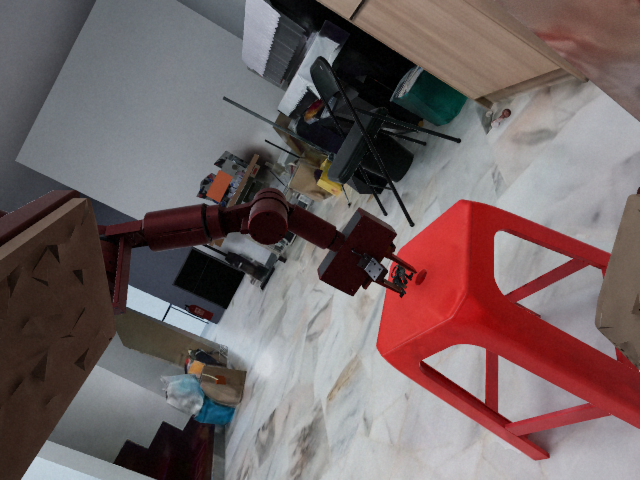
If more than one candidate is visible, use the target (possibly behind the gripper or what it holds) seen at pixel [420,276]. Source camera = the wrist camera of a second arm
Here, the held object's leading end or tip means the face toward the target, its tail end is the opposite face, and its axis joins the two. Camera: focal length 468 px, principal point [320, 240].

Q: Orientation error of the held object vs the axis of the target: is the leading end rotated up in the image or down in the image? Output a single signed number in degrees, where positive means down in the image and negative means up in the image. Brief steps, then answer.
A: Leading end at [403, 277]
10 mm back along its center line: [399, 275]
If it were straight, that would be at [399, 275]
The difference has a component of 0.2 px up in the image
At about 0.53 px/mm, that's 0.2 / 0.53 = 0.4 mm
Its tail end leans asin(0.4 / 10) = 2° that way, so its leading end points down in the image
So: 2
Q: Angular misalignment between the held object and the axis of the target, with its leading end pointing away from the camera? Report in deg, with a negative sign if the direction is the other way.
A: 3
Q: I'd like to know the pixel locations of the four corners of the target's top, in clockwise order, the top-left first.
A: [391, 254], [471, 189], [464, 310], [372, 360]
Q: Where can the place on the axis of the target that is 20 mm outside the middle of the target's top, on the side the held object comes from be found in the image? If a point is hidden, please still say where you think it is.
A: [412, 272]
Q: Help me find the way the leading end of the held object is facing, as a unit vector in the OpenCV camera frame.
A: [0.84, 0.47, 0.27]
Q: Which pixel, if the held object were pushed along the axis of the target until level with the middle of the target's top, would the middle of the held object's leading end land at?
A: [419, 286]
